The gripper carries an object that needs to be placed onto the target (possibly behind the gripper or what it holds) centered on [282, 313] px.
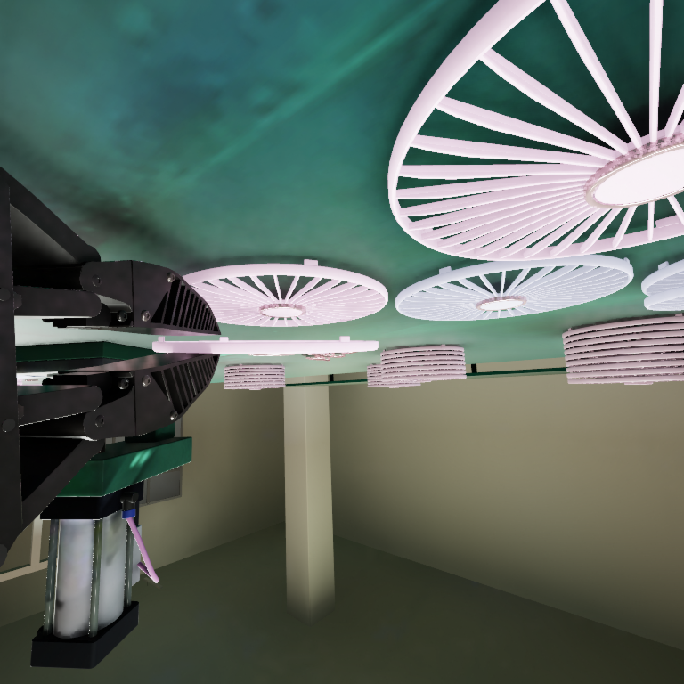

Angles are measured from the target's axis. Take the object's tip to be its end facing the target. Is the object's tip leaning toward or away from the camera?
It's leaning toward the camera.

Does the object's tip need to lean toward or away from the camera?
It needs to lean away from the camera.
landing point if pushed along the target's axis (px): [271, 314]
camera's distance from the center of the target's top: 24.5 cm
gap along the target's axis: 15.4 mm
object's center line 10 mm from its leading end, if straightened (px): [272, 351]

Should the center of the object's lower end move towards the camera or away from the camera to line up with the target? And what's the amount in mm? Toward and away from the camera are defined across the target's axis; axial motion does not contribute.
Hard to tell from this view: somewhere between 11.0 mm towards and 3.0 mm away. I'd look again from closer, or from another side.
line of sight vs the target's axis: 78°
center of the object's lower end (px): [271, 336]
